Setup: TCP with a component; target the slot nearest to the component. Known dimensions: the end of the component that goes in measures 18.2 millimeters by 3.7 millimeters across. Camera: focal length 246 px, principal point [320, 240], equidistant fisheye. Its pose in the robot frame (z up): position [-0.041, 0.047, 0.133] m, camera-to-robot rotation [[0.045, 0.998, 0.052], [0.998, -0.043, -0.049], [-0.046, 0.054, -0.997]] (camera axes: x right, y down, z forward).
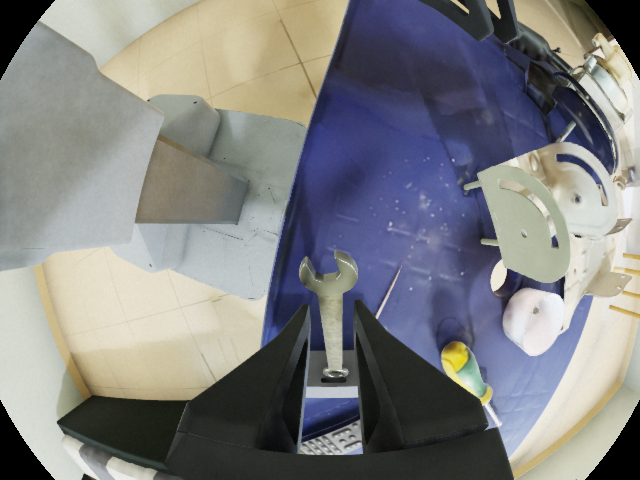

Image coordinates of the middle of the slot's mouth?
[333, 380]
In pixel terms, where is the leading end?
[335, 376]
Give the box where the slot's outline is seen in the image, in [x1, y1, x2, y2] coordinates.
[320, 377, 346, 382]
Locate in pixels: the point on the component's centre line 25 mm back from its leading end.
[335, 364]
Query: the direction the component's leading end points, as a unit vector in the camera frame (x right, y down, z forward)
[0.08, 0.78, 0.62]
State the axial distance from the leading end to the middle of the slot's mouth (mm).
2
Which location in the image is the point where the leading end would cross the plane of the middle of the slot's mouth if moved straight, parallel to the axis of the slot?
[335, 377]
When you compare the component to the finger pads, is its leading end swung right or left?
Right
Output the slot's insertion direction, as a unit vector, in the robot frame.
[0.90, 0.00, -0.44]
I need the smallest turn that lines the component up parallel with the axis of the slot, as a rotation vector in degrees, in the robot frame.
[0, -10, -1]
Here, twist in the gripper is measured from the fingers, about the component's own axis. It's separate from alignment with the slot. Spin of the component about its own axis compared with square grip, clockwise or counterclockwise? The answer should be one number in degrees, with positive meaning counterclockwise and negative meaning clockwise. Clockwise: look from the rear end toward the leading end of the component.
-3
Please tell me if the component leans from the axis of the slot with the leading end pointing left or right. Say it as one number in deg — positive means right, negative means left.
+1
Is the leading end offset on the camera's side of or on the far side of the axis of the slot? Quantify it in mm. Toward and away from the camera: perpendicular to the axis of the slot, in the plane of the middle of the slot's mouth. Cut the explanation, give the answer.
2 mm to the far side
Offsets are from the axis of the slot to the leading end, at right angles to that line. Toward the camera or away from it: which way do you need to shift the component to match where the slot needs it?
Toward
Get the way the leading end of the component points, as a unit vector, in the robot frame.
[0.81, 0.01, -0.58]
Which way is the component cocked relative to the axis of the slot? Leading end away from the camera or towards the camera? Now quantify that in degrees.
10° away
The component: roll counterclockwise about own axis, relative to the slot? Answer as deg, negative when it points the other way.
-2
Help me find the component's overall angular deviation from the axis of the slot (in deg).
10
